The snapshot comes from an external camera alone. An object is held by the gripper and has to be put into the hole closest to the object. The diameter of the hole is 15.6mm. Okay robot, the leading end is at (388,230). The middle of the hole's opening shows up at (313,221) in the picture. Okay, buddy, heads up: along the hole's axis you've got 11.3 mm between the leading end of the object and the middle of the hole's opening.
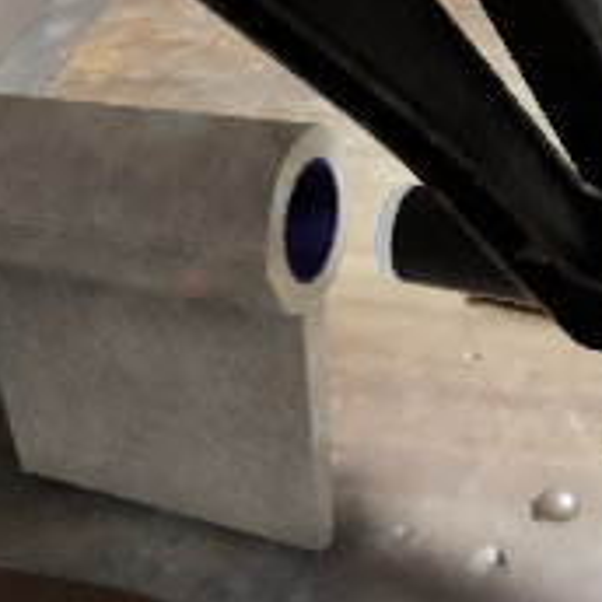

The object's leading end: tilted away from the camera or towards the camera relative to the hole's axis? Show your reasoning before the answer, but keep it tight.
If it were straight, the object would be seen about 69° from end-on
It's seen about 64° from end-on
Its back end leans 69 - 64 = 5° towards the camera, so its leading end points away from the camera
=> away

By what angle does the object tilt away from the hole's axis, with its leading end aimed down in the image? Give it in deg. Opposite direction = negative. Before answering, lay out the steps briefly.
Leading end at (388,230)
10 mm back along its center line: (458,240)
If it were straight, that would be at (461,240)
The difference has a component of 1.1 px down in the image
At about 7.93 px/mm, that's 1.1 / 7.93 = 0.1 mm
Its back end leans asin(0.1 / 10) = 1° that way, so its leading end points up in the image
=> -1

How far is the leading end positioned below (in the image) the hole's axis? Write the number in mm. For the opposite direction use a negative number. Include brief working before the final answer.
Leading end at (388,230), hole at (313,221)
Gap along the axis ≈ 11.3 mm
Pushed straight in, it lands at (311,219)
Its miss has a component of 1.6 px up in the image
Scale that way ≈ 7.43 px/mm
Offset = 1.6 / 7.43 = 0.2 mm
=> -0.2

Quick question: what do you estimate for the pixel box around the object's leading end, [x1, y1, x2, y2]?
[366, 184, 409, 275]

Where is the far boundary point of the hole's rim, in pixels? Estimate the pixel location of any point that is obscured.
(336,224)

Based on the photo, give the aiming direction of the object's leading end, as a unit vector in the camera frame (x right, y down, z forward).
[-0.86, -0.20, 0.47]
